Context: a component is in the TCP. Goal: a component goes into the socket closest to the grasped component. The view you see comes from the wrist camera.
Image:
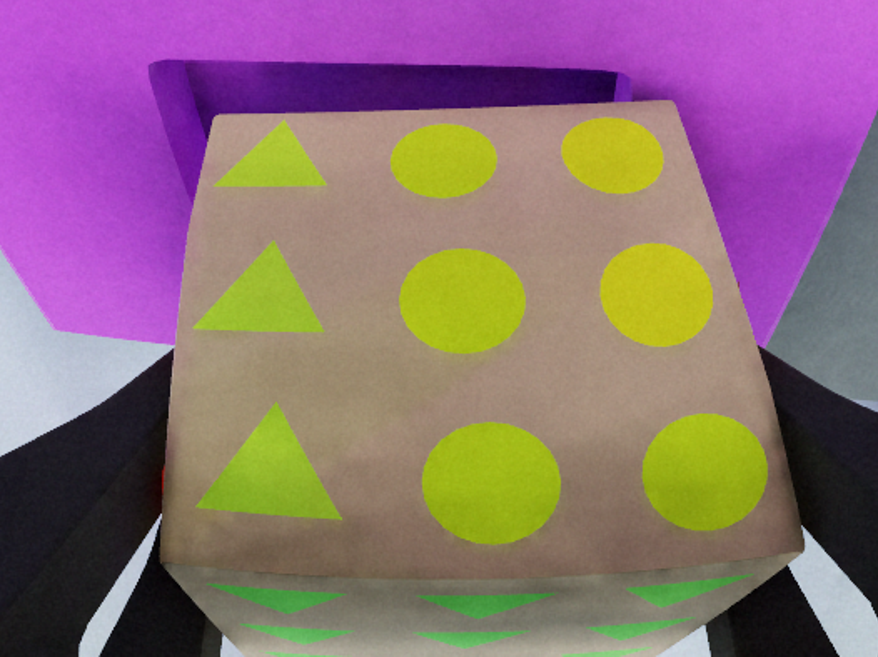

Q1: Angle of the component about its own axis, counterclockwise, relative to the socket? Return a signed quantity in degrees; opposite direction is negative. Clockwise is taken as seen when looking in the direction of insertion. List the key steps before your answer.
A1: Across its leading end, its midline runs from [255, 247] to [648, 235]
Matched to the socket, that would run from [255, 246] to [648, 236]
So it's rolled about 0°
Answer: 0
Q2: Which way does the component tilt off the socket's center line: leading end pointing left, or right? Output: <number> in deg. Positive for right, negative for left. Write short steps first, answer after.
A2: Leading end at [451, 245]
50 mm back along its center line: [459, 589]
If it were straight, that would be at [432, 590]
The difference has a component of 26.7 px right
At about 8.87 px/mm, that's 26.7 / 8.87 = 3.0 mm
Its back end leans asin(3.0 / 50) = 3° that way, so its leading end points left
Answer: -3
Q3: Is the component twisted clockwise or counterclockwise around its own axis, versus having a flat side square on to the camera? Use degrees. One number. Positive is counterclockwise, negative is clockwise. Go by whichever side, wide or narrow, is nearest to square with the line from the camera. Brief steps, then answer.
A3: Across its leading end, its midline runs from [255, 247] to [648, 235]
Square to the camera, that would run from [255, 245] to [647, 237]
So it's rolled about 1° counterclockwise
Answer: 1
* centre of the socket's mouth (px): [396, 219]
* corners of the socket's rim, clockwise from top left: [140, 58], [637, 66], [588, 328], [234, 315]
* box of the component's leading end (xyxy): [213, 97, 678, 342]
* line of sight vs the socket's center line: 53 degrees
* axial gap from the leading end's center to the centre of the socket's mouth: 4.1 mm
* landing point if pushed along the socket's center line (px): [452, 222]
